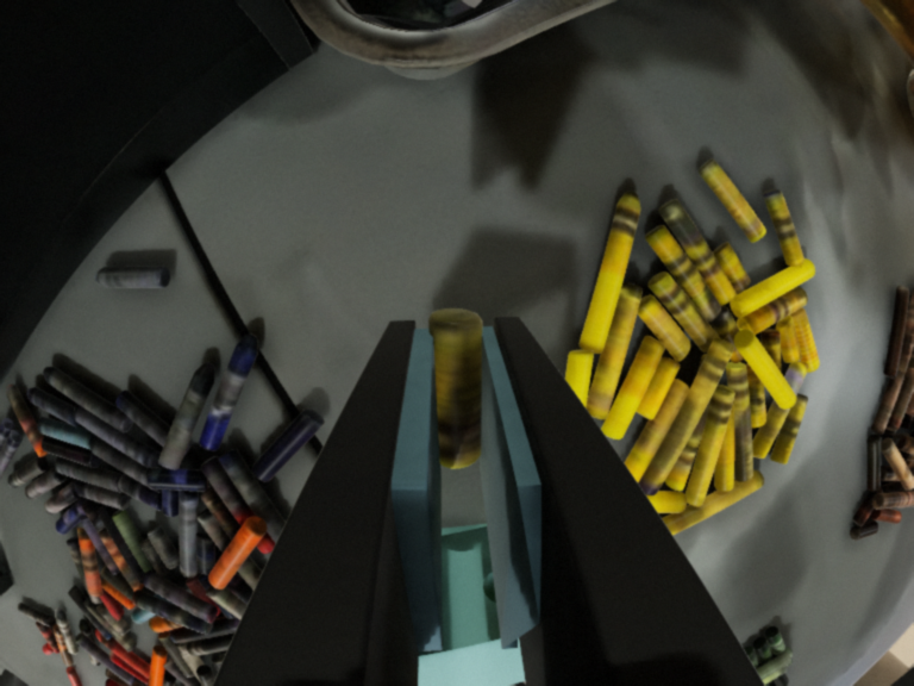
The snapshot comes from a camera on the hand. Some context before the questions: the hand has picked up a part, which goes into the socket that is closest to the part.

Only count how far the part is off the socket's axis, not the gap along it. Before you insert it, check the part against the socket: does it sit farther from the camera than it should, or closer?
Farther
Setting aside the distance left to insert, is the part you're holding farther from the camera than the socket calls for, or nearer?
Farther
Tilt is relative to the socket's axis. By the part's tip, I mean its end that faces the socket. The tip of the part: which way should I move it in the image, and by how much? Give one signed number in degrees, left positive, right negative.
-1.9°
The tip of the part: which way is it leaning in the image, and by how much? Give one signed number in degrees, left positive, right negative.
1.9°
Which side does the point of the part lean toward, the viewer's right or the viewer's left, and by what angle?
The viewer's left, 1.9°
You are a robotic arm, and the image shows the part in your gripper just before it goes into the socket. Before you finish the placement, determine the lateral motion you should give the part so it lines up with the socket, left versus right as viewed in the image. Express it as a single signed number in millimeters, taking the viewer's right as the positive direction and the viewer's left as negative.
+8.8 mm
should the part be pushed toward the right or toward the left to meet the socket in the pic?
toward the right
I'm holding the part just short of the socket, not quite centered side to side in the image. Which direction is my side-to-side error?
Leftward.
